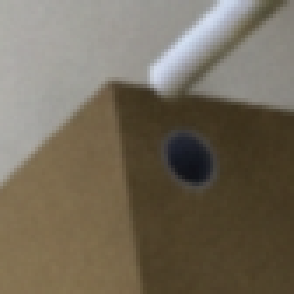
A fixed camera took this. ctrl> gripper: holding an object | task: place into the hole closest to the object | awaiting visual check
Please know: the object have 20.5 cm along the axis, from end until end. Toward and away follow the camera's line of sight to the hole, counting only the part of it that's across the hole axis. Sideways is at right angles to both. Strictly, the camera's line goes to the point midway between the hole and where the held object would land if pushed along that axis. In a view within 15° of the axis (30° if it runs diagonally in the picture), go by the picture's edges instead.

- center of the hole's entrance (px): [189, 158]
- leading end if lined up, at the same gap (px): [211, 141]
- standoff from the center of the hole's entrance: 4.9 mm
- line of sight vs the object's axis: 47.1°
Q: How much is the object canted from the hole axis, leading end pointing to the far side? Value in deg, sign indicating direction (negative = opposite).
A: -5.3
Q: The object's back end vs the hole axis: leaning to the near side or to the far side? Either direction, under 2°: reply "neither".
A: far side
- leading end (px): [166, 82]
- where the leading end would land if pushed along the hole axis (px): [145, 101]
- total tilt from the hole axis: 5.3°
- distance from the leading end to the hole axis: 8.1 mm
